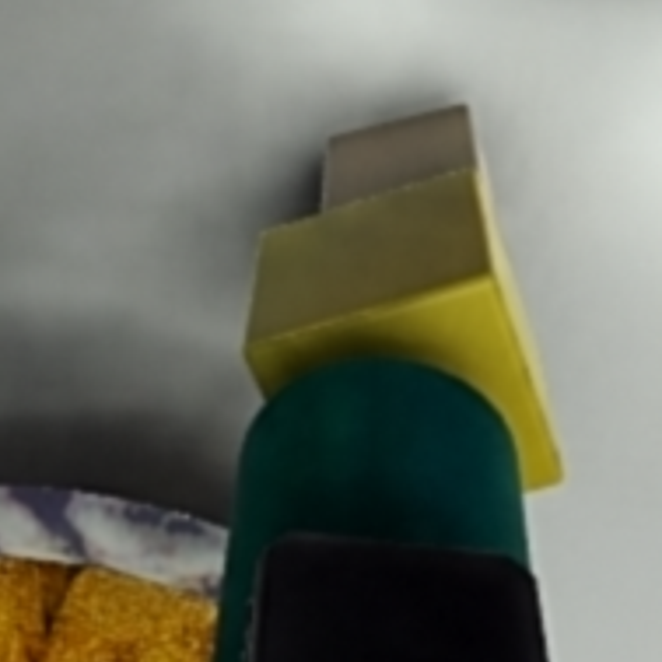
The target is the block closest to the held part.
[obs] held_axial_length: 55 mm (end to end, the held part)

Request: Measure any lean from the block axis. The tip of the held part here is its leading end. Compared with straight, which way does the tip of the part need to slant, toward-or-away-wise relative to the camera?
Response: Away from the camera
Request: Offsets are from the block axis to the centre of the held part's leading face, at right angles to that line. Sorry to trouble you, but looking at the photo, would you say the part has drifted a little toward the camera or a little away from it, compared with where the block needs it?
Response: away
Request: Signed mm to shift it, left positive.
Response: -3.3 mm
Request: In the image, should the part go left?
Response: No
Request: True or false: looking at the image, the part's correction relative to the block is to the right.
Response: True
